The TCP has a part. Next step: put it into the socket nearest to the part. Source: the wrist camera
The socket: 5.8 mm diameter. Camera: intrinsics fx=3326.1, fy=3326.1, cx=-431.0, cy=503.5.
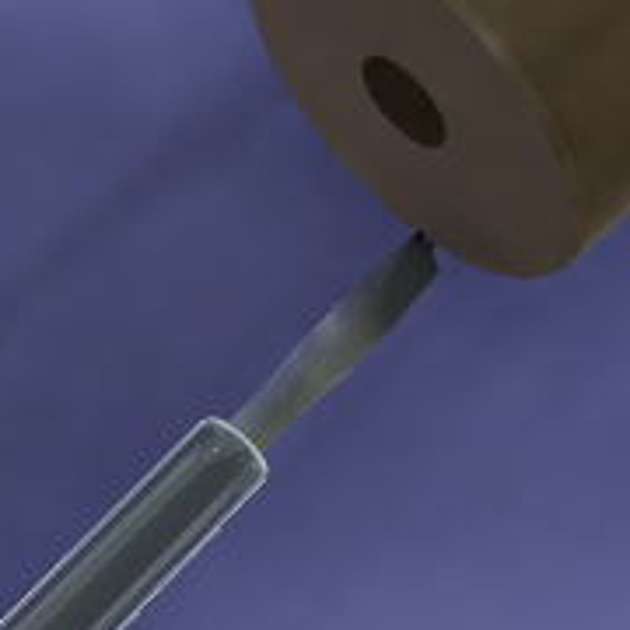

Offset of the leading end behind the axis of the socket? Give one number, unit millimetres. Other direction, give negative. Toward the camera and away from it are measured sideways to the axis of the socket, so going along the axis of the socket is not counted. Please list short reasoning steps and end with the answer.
Leading end at [429, 250], socket at [403, 102]
Gap along the axis ≈ 2.7 mm
Pushed straight in, it lands at [467, 217]
Its miss has a component of 28.4 px away from the viewer
Scale that way ≈ 8.12 px/mm
Offset = 28.4 / 8.12 = 3.5 mm
Answer: 3.5

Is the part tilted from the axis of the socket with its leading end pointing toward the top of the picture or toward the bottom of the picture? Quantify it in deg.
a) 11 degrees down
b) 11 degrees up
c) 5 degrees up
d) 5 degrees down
c

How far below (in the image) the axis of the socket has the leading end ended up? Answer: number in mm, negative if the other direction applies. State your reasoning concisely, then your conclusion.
Leading end at [429, 250], socket at [403, 102]
Gap along the axis ≈ 2.7 mm
Pushed straight in, it lands at [467, 217]
Its miss has a component of 129.7 px toward the bottom of the picture
Scale that way ≈ 19.98 px/mm
Offset = 129.7 / 19.98 = 6.5 mm
Answer: 6.5

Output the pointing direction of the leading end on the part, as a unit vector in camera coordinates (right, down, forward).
[0.71, -0.69, 0.16]

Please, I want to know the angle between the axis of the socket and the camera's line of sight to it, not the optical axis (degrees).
67

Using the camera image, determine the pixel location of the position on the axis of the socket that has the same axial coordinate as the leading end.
[364, 135]
